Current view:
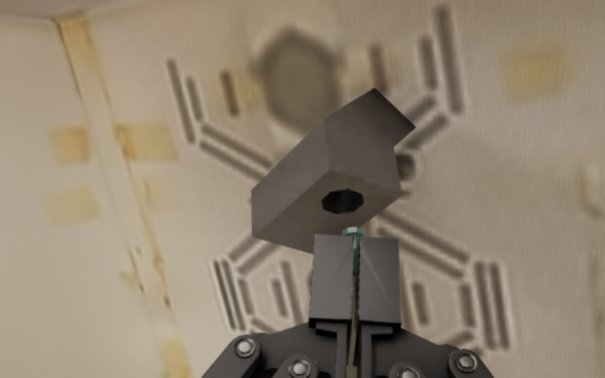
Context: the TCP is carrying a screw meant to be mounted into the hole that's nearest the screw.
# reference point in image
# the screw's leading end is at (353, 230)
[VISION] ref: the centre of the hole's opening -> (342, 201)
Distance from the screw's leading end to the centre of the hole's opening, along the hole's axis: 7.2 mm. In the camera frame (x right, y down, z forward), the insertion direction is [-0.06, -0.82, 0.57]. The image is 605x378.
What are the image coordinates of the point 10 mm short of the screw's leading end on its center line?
(355, 274)
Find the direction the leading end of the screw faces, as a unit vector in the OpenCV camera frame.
[0.00, -0.87, 0.50]
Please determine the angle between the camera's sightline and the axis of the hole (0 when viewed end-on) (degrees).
56
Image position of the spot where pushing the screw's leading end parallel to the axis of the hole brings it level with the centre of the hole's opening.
(349, 201)
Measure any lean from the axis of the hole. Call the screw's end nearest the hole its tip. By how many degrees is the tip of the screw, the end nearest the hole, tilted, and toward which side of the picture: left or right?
4° to the right
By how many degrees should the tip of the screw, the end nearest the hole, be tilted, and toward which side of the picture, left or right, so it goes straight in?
4° to the left
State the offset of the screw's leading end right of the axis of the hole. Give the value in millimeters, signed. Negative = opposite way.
+1.6
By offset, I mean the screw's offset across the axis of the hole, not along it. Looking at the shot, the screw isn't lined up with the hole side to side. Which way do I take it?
Left
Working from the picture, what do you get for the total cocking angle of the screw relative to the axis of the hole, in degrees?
6
